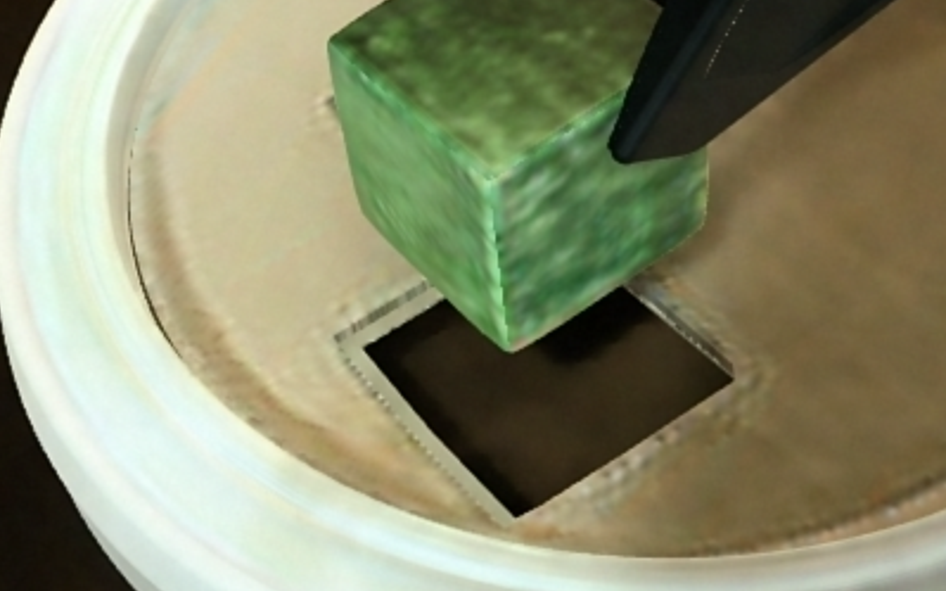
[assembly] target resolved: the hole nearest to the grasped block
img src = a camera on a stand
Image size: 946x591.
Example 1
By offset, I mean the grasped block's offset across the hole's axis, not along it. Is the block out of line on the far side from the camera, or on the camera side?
On the far side from the camera, 9.7 mm.
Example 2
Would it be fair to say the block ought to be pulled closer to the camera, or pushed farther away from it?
pulled
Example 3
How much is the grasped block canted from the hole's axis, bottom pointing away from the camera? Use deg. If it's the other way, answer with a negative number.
1
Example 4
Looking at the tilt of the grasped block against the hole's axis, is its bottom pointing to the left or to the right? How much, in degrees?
1° left
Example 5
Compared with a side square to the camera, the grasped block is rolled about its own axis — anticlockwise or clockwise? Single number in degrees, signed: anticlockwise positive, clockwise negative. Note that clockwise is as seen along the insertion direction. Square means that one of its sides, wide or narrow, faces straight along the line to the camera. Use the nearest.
34
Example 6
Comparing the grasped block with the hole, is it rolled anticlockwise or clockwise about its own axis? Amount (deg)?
1° anticlockwise
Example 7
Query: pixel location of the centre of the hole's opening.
[528, 357]
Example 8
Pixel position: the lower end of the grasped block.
[529, 222]
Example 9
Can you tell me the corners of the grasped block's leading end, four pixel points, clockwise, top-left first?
[355, 216], [546, 95], [712, 228], [509, 364]
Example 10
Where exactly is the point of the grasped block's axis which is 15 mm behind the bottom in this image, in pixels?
[520, 132]
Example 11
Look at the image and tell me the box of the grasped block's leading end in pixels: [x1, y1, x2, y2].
[355, 95, 712, 364]
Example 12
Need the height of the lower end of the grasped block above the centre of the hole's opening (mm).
13.0
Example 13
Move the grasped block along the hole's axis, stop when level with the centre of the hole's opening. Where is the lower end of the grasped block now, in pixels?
[537, 293]
